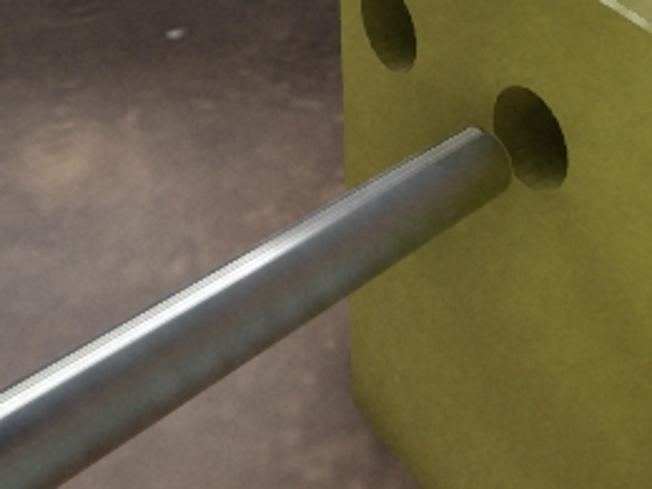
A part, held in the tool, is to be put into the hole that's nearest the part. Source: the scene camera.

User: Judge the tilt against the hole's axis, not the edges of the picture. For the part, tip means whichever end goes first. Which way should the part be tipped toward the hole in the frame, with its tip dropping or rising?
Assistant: dropping

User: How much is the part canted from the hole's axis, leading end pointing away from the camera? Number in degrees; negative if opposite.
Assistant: 1

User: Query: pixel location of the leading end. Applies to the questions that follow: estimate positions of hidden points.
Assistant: (492, 154)

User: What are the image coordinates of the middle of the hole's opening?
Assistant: (529, 140)

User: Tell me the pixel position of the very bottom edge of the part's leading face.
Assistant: (510, 188)

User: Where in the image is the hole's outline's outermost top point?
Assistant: (505, 87)

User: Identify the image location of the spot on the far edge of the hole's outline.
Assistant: (500, 152)

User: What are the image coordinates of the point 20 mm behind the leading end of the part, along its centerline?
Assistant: (311, 265)

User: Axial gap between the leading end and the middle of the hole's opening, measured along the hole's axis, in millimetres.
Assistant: 4.8 mm

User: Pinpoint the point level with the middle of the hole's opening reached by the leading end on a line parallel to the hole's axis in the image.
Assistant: (529, 138)

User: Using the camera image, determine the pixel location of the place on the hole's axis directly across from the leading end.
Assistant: (491, 156)
